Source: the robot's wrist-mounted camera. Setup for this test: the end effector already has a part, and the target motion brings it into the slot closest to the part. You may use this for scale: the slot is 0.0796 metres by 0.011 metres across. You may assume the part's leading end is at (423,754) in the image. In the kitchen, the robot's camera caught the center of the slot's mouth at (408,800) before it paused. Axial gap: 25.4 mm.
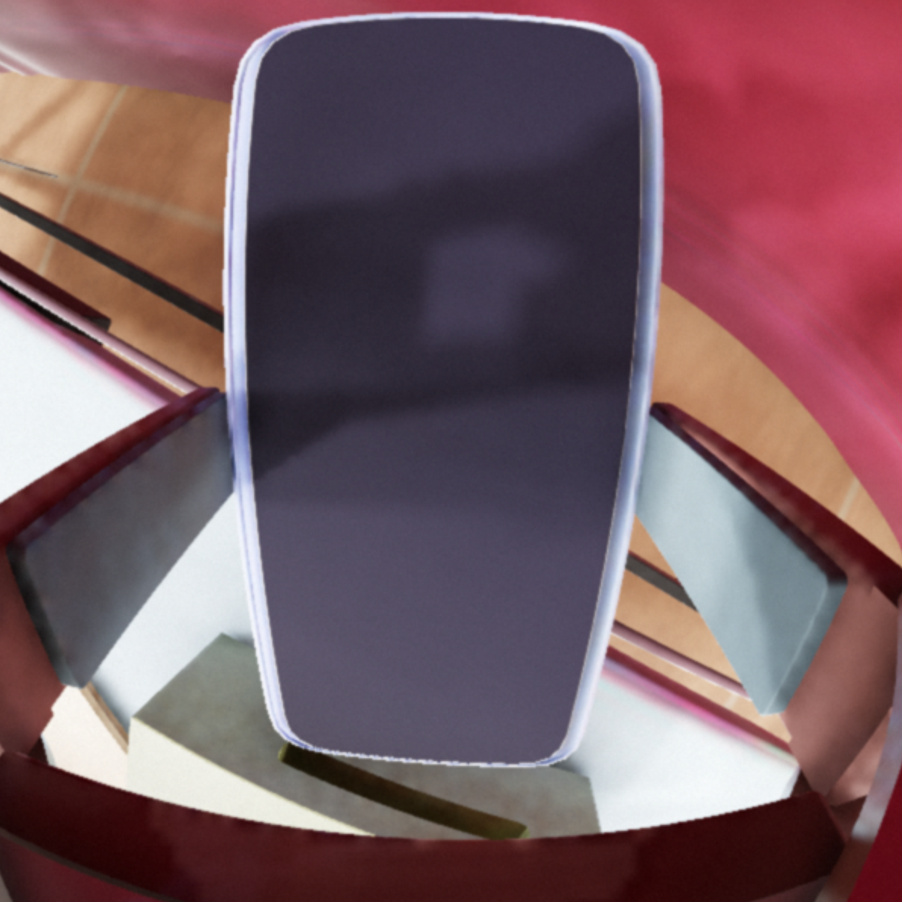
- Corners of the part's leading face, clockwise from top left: (303,729), (549,746), (553,769), (295,751)
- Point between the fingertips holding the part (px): (434,423)
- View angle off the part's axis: 41°
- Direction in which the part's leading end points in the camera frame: [-0.03, 0.95, 0.31]
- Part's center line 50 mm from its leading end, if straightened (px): (508,593)
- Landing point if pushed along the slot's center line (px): (391,811)

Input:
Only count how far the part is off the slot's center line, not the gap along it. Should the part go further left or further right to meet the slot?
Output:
right

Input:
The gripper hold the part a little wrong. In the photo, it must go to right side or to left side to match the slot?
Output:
Right side

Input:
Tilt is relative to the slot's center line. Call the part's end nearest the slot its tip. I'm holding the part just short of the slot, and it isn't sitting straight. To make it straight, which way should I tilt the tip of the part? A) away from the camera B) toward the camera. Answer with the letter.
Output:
B

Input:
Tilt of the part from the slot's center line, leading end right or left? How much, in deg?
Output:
Right, 17°

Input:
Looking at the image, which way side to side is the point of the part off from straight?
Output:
Right

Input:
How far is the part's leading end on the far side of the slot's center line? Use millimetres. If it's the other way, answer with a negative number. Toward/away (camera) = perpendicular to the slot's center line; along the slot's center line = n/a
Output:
-7.6

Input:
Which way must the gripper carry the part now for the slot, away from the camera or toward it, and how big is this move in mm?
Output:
Away from the camera, 7.6 mm.

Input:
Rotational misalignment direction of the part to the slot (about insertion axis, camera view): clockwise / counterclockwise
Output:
counterclockwise

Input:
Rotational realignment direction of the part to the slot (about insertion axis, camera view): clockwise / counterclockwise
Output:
clockwise
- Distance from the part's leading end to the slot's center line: 8.0 mm
